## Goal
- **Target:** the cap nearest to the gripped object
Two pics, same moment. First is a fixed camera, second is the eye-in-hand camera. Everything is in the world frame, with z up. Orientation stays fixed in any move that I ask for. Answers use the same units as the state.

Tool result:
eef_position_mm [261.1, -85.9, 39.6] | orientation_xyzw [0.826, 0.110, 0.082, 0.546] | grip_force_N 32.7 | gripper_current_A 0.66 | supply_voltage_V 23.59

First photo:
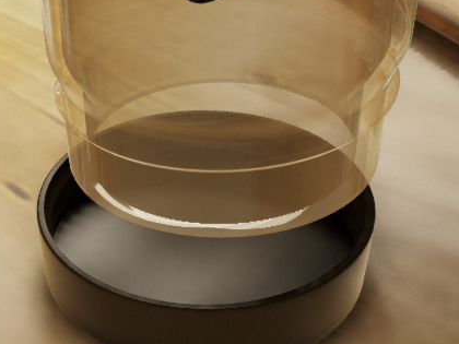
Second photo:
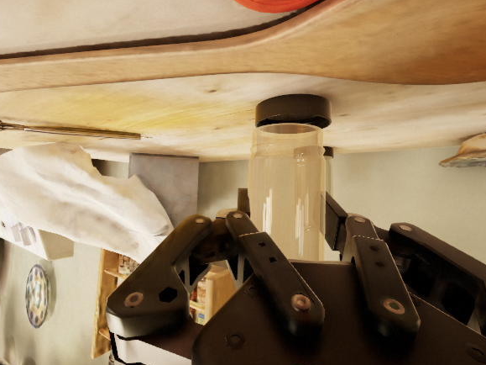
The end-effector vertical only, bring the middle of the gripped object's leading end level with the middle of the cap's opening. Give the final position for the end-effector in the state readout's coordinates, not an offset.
[261.1, -85.9, 33.7]

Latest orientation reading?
[0.826, 0.110, 0.082, 0.546]

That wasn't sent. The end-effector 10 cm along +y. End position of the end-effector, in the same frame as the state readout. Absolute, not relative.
[261.1, 14.1, 39.6]
